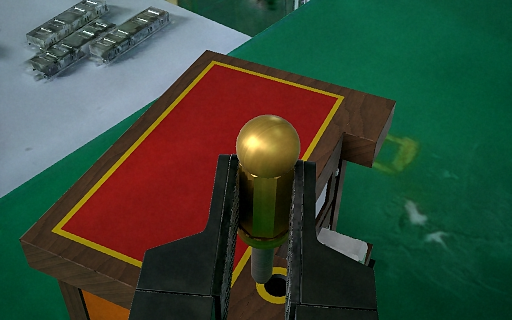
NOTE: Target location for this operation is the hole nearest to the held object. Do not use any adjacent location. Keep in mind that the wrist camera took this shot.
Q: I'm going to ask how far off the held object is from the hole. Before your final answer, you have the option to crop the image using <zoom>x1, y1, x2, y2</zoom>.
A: <zoom>180, 150, 350, 320</zoom>
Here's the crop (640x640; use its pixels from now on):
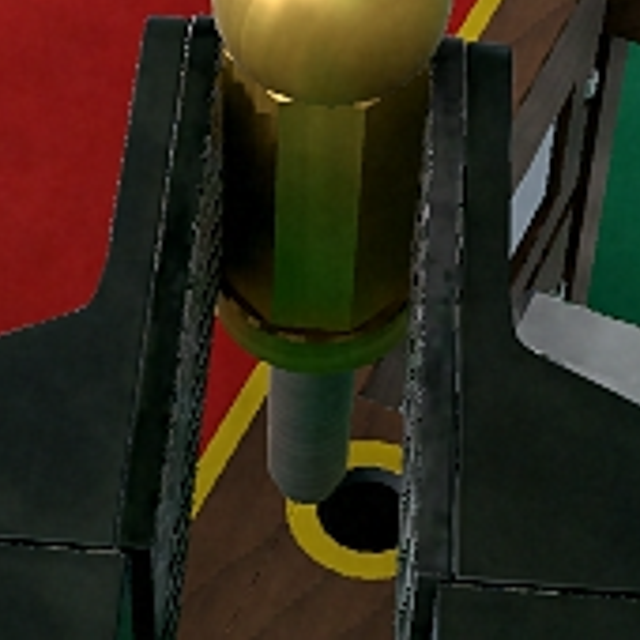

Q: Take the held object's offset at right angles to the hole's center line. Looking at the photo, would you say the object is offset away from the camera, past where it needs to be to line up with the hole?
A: No

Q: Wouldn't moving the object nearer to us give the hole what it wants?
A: No

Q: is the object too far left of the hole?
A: yes

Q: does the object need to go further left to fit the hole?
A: no

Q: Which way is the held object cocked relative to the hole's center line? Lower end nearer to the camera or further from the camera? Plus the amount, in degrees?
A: Further, 5°

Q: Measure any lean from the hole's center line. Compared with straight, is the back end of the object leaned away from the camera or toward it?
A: Toward the camera

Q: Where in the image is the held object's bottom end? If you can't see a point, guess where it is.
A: (306, 482)

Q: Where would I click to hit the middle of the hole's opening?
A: (369, 508)

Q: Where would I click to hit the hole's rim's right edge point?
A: (416, 511)

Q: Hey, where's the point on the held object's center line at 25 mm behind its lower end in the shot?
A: (316, 281)

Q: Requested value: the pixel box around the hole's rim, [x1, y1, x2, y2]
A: [323, 470, 415, 546]

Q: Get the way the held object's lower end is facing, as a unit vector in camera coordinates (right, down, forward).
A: [-0.02, 0.68, 0.73]

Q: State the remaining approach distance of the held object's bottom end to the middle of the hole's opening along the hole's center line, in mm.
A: 7.4 mm

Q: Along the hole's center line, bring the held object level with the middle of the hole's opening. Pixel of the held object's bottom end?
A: (303, 541)

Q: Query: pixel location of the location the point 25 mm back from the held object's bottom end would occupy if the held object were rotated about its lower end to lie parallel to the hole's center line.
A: (316, 256)

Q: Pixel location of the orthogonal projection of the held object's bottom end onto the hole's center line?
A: (373, 449)
